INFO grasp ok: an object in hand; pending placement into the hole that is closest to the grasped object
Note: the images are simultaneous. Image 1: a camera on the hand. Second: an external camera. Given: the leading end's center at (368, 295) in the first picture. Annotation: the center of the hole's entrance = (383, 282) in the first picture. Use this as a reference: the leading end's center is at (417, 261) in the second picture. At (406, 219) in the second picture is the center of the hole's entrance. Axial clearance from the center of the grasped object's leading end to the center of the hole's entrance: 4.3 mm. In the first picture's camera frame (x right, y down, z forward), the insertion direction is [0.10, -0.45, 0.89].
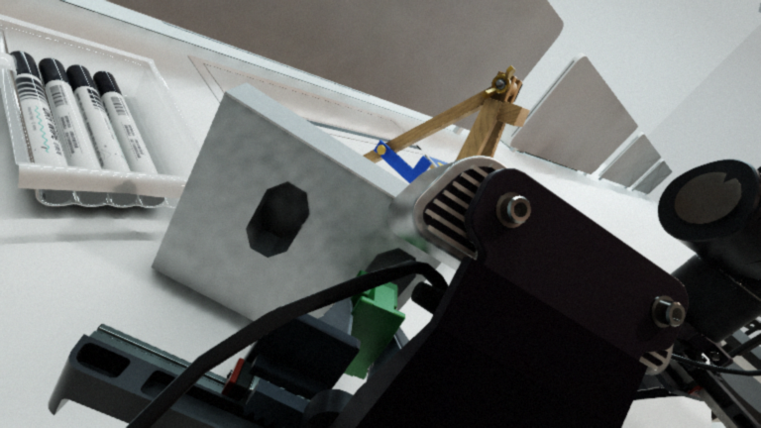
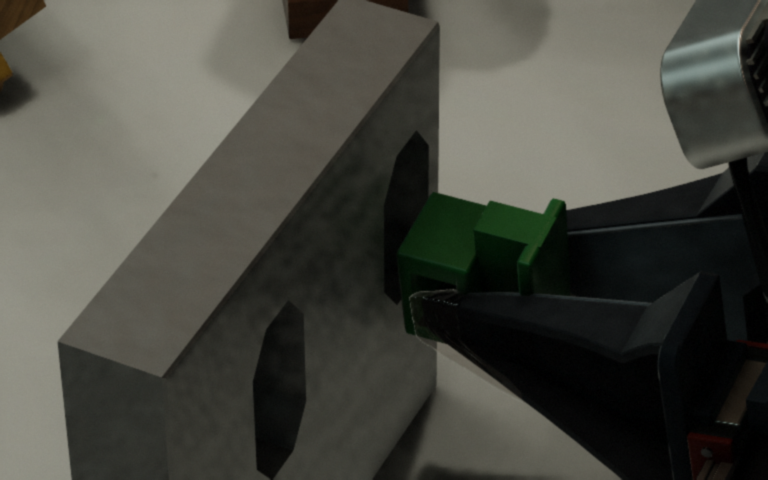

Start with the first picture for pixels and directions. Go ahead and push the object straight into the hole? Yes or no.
No. Swing the object's tail end 2° left, pivoting on its leading end. Move the object 6.6 mm right and 7.0 mm toward the camera. Then guide it straight in.
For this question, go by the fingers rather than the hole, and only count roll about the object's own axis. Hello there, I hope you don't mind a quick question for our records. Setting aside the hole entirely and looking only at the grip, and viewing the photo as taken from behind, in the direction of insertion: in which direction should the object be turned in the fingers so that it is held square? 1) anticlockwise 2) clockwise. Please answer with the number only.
2
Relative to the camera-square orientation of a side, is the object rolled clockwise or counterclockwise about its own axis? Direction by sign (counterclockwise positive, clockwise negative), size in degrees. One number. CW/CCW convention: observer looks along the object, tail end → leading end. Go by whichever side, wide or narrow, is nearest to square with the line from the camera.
-19
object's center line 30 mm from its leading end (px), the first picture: (363, 336)
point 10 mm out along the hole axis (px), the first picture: (381, 294)
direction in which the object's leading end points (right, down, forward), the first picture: [0.05, -0.44, 0.89]
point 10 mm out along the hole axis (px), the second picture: (445, 231)
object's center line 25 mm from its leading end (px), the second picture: (517, 288)
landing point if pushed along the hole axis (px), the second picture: (400, 256)
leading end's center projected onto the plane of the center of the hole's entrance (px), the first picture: (369, 290)
